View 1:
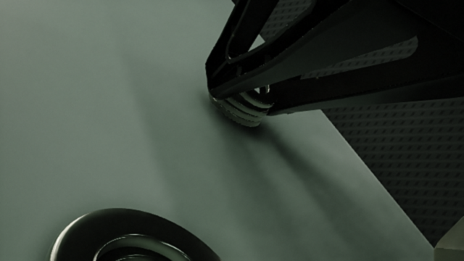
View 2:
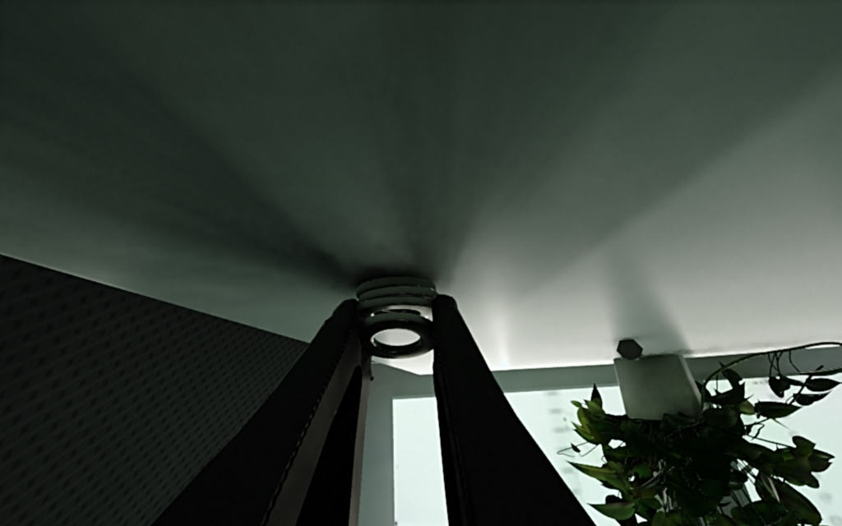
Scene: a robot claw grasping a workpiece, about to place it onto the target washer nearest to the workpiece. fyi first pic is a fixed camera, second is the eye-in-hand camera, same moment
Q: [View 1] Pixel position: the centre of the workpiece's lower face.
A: [252, 82]
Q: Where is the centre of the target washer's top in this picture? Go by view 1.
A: [244, 93]
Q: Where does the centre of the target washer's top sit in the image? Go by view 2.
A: [397, 314]
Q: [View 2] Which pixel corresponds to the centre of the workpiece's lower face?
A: [397, 334]
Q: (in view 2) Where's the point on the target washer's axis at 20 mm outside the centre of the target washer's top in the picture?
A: [398, 408]
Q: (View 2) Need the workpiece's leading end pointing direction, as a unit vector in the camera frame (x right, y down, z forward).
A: [-0.03, -0.74, 0.67]
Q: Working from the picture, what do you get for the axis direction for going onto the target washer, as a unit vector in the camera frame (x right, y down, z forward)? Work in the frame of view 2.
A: [-0.05, -0.92, 0.38]
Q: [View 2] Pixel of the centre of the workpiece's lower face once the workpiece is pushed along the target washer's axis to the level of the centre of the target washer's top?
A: [396, 314]
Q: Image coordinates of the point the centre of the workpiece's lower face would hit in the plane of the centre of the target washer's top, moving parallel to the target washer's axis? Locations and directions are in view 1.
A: [245, 94]
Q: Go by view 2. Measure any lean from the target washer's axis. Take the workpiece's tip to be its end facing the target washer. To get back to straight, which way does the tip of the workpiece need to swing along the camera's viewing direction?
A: Toward the camera
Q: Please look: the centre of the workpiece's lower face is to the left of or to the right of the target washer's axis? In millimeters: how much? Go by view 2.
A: 0.0 mm
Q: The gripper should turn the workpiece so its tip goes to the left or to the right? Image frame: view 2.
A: So the tip goes to the left.
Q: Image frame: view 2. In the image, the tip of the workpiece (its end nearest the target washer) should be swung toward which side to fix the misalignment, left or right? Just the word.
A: left
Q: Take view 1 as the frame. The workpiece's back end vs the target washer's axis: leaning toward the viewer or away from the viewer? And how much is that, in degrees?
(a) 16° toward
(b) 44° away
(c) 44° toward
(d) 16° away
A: a
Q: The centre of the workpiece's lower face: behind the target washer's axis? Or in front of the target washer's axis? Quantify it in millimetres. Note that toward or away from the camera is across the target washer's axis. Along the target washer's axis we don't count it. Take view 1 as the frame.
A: in front, 0.5 mm
